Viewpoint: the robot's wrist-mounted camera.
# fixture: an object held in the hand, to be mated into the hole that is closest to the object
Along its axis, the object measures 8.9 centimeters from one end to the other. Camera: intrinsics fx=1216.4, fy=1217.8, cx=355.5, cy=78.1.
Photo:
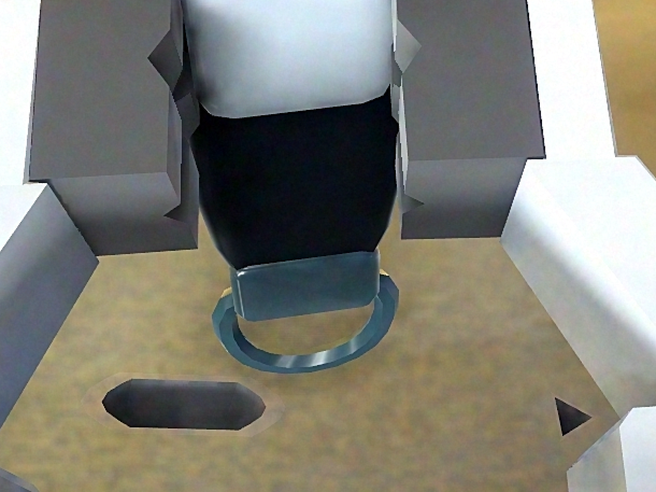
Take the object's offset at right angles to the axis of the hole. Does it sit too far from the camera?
No.
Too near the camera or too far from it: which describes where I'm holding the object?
Too near the camera.
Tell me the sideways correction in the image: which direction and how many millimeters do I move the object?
Left, 13.4 mm
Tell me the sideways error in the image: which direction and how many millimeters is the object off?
Right, 13.4 mm
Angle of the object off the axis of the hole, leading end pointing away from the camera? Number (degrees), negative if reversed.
+4.1
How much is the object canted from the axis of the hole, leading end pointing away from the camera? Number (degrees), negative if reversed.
+4.1
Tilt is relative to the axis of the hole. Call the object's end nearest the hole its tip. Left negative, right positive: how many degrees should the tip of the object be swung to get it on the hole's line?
-12.4°
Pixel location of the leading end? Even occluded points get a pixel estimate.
[309, 366]
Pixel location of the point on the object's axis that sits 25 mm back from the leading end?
[302, 248]
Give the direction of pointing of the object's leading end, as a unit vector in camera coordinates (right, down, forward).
[0.00, 0.66, 0.75]
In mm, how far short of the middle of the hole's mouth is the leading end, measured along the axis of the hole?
21.9 mm
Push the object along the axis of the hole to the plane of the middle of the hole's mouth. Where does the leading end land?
[276, 447]
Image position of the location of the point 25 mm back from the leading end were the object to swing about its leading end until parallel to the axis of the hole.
[357, 248]
